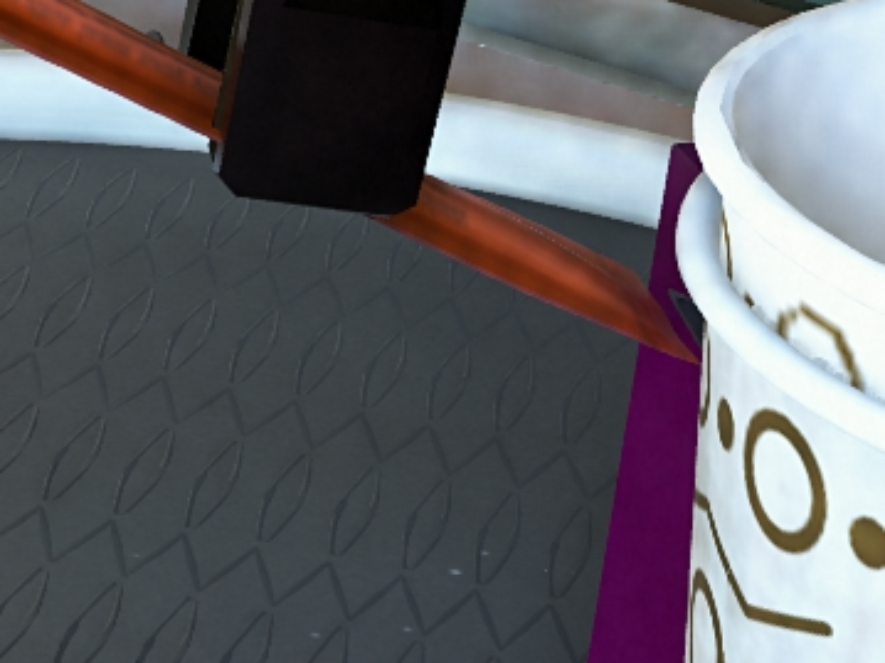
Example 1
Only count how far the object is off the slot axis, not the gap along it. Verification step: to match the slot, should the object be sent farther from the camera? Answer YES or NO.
NO
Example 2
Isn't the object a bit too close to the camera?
No
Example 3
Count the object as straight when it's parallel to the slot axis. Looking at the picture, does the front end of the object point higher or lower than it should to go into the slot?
lower
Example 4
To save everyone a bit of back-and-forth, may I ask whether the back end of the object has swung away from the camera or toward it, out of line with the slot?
Toward
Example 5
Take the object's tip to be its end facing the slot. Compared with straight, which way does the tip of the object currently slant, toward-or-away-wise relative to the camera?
Away from the camera
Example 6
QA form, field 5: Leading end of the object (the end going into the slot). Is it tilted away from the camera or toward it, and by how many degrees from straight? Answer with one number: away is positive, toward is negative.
6°
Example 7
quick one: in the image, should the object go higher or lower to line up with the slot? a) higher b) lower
b
